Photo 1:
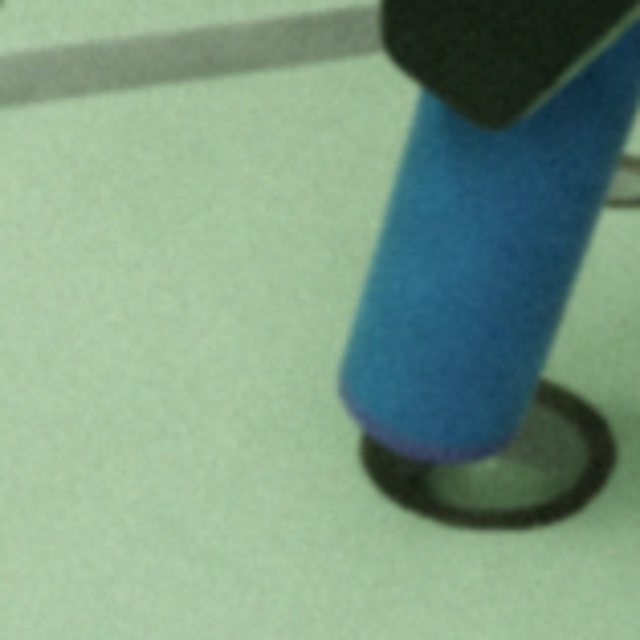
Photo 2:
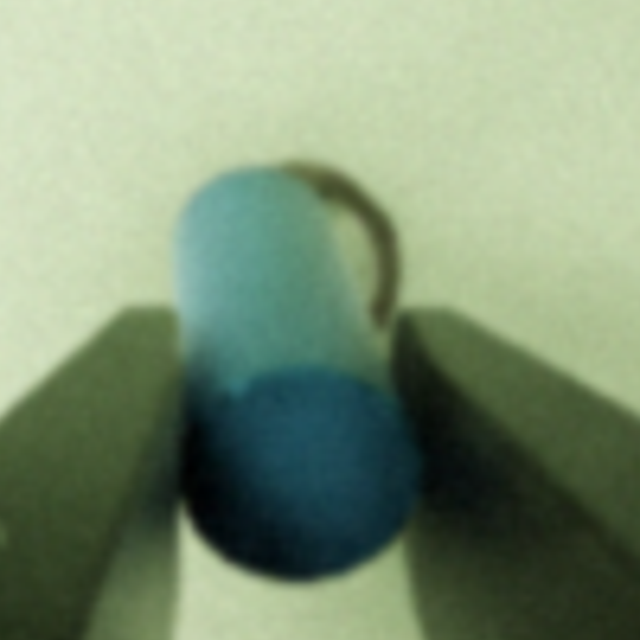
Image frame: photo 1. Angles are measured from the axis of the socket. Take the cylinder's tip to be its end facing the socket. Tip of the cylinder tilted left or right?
Left
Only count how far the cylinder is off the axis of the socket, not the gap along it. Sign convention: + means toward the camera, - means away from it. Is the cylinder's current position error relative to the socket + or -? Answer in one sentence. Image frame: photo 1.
The error is +.
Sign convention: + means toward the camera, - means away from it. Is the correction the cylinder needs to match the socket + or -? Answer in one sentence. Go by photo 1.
The correction is -.
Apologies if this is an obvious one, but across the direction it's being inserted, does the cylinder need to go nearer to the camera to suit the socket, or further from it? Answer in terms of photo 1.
further
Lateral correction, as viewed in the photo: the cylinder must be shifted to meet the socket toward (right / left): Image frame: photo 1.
Right
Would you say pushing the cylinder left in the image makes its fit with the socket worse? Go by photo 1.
Yes
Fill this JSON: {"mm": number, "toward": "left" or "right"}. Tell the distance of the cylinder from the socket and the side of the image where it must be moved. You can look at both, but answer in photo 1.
{"mm": 5, "toward": "right"}
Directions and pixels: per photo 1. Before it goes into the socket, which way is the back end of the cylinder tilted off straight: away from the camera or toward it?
The back end is tilted 6° toward the camera.
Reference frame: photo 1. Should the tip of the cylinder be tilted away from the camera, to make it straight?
No
